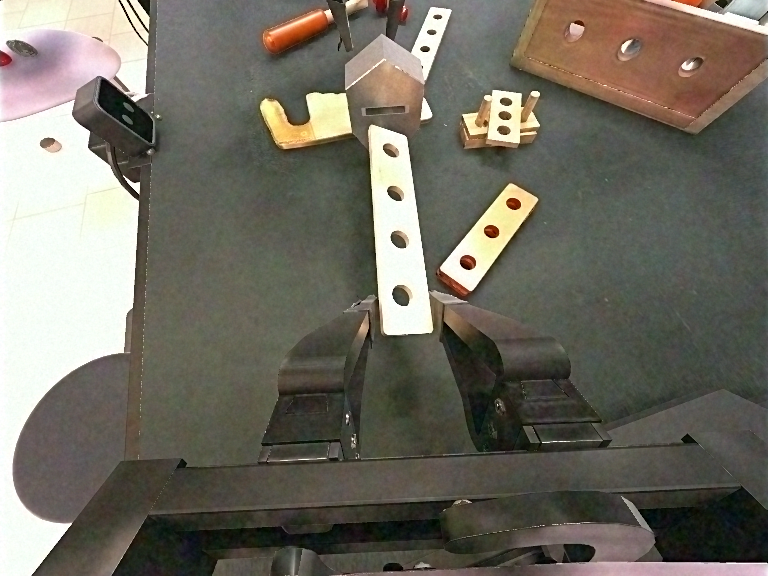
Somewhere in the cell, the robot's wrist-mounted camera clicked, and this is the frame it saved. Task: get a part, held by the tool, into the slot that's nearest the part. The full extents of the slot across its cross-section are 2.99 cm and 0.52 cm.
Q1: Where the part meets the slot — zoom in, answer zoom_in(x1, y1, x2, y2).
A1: zoom_in(250, 70, 450, 270)
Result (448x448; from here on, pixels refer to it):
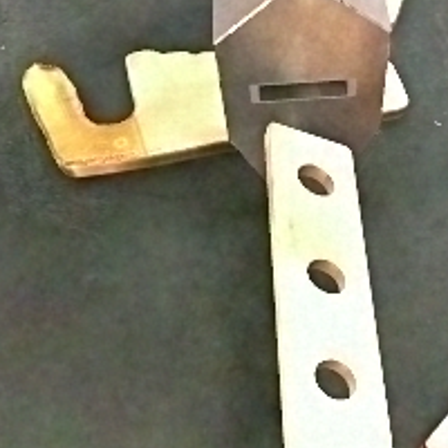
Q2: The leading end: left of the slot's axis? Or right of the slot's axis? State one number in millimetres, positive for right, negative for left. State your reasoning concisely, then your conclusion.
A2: Leading end at x=308, y=140, slot at x=303, y=90
Gap along the axis ≈ 19.0 mm
Pushed straight in, it lands at x=304, y=99
Its miss has a component of 0.6 px right
Scale that way ≈ 2.98 px/mm
Offset = 0.6 / 2.98 = 0.2 mm
=> 0.2
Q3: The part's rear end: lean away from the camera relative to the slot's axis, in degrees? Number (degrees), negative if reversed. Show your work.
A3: If it were straight, the part would be seen about 38° from end-on
It's seen about 37° from end-on
Its rear end leans 38 - 37 = 1° closer to the camera, so its leading end points farther from the camera
=> -1
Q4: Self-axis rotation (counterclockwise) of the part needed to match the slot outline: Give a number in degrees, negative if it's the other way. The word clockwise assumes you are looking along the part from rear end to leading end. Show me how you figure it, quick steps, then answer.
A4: Across its leading end, its midline runs from x=267, y=126 to x=347, y=152
Matched to the slot, that would run from x=265, y=143 to x=351, y=136
So it's rolled about 23° clockwise
=> 23
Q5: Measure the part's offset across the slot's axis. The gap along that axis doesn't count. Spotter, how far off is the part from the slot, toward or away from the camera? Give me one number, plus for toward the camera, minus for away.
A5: -3.1 mm
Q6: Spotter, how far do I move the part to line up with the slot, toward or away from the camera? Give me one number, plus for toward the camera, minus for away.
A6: +3.1 mm
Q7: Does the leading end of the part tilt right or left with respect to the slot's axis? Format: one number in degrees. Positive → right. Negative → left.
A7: -1
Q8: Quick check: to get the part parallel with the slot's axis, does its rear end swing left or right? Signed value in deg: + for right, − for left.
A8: -1
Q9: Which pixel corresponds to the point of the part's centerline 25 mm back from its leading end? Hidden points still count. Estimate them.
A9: x=314, y=197
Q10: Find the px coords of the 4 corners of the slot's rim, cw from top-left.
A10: x=258, y=85, x=348, y=79, x=347, y=95, x=259, y=101
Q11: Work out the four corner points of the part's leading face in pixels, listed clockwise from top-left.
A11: x=269, y=120, x=350, y=146, x=344, y=158, x=264, y=133
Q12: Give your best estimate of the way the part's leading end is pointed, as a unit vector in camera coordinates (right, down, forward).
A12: [-0.07, -0.93, 0.35]
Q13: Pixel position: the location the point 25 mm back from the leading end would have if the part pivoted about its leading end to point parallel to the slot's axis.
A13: x=313, y=197
